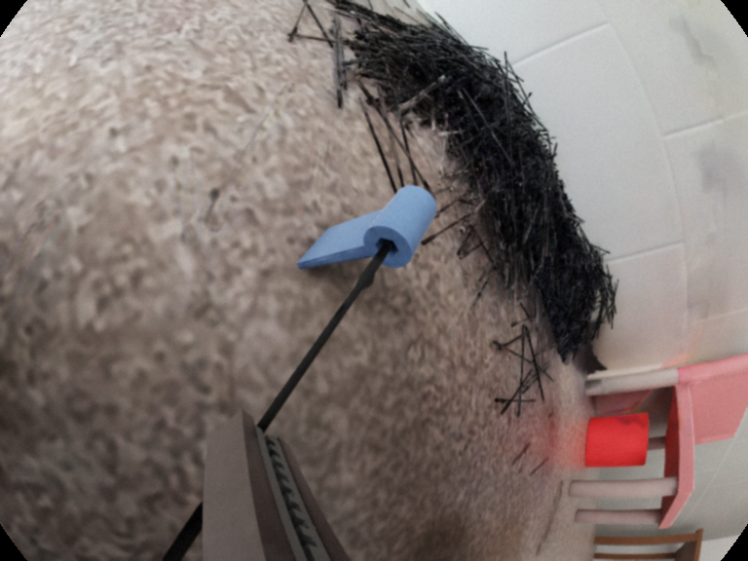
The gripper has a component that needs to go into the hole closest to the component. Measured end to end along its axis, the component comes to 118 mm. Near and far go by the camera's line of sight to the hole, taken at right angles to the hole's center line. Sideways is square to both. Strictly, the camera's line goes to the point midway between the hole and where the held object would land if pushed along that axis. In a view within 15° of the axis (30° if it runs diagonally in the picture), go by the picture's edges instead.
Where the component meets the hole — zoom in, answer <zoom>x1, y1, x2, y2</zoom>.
<zoom>330, 210, 440, 320</zoom>
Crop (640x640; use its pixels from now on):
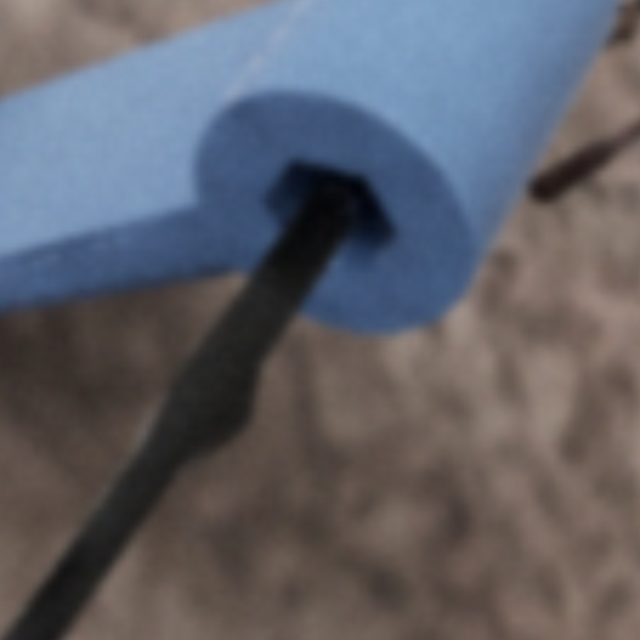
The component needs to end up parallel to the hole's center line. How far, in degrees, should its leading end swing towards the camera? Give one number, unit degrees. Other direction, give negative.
4
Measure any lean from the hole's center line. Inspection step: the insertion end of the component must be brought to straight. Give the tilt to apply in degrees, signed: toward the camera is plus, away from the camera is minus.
4°
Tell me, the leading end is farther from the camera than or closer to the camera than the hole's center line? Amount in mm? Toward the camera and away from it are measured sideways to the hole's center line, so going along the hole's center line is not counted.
Closer, 4 mm
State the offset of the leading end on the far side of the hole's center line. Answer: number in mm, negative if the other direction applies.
-4
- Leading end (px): (340, 200)
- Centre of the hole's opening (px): (329, 217)
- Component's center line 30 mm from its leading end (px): (113, 520)
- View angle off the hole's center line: 47°
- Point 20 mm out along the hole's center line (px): (191, 424)
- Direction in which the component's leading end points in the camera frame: [0.42, -0.63, 0.65]
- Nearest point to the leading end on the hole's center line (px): (314, 240)
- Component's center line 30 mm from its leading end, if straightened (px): (111, 543)
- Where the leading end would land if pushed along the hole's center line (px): (356, 177)
